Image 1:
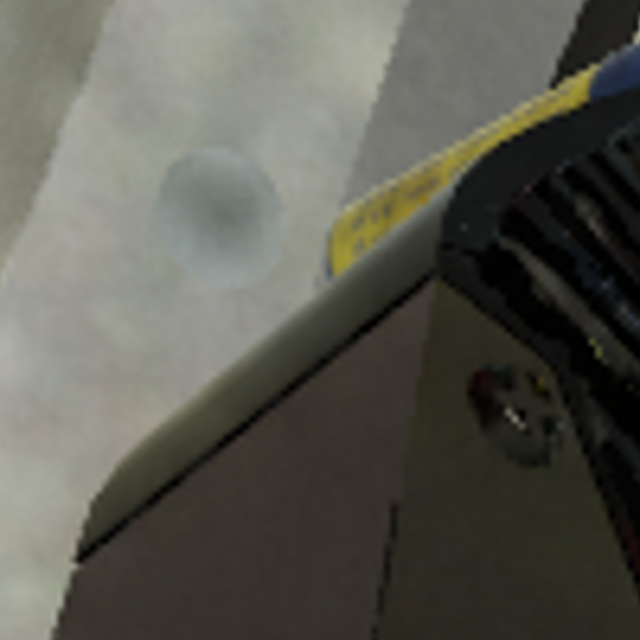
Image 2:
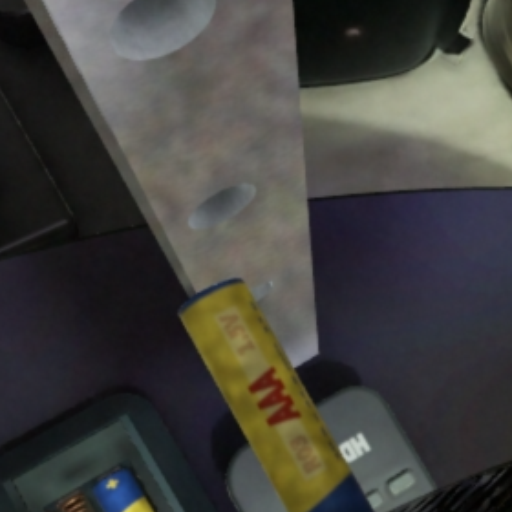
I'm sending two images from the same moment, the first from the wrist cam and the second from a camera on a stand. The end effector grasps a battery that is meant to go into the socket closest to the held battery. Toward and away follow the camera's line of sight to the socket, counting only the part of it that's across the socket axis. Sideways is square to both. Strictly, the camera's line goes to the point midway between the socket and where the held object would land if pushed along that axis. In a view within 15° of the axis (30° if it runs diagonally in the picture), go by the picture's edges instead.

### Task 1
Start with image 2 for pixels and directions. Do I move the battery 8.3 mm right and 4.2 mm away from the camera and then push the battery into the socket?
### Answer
Not yet. Swing the battery's tail end 2 degrees right and 4 degrees towards the camera, pivoting on its leading end. Then make that move, and push it straight in.
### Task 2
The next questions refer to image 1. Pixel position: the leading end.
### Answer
[377, 267]
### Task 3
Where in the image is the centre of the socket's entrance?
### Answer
[222, 217]
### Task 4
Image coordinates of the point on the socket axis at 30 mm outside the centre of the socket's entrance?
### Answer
[423, 104]
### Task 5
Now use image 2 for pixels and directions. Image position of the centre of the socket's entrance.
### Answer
[222, 206]
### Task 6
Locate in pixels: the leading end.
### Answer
[209, 294]
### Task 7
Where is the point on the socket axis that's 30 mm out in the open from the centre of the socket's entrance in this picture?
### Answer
[325, 370]
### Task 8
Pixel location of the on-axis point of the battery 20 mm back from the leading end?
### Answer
[276, 414]
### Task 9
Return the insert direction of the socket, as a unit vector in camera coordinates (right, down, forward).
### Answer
[-0.55, -0.82, 0.18]
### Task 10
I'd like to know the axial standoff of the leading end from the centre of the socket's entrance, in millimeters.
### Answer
12.3
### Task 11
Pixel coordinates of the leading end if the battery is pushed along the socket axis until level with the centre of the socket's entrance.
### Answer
[167, 225]
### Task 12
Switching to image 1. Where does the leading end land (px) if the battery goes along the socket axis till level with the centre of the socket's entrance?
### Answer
[297, 305]
